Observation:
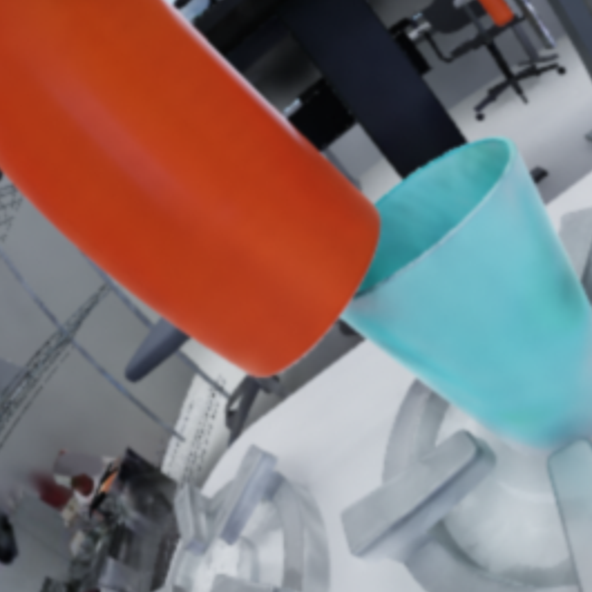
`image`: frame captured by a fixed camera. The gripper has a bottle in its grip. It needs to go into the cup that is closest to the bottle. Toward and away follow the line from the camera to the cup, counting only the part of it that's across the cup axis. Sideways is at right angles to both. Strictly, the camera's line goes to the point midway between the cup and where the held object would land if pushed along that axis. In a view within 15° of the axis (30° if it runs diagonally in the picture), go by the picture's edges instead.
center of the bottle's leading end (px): (309, 287)
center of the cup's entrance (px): (407, 210)
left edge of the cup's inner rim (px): (318, 290)
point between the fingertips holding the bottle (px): (18, 39)
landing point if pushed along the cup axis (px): (324, 303)
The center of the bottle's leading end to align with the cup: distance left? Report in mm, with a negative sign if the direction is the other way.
-23
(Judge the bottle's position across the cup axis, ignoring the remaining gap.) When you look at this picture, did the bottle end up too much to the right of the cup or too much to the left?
left
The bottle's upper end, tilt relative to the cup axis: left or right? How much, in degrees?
left, 6°
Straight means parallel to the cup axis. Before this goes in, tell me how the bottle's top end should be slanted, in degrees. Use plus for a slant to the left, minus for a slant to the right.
-6°
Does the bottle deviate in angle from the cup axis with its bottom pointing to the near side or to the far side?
far side
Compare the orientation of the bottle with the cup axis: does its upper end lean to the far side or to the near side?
near side
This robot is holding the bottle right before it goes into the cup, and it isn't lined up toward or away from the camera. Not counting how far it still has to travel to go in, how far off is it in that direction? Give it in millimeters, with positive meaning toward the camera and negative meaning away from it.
+8 mm
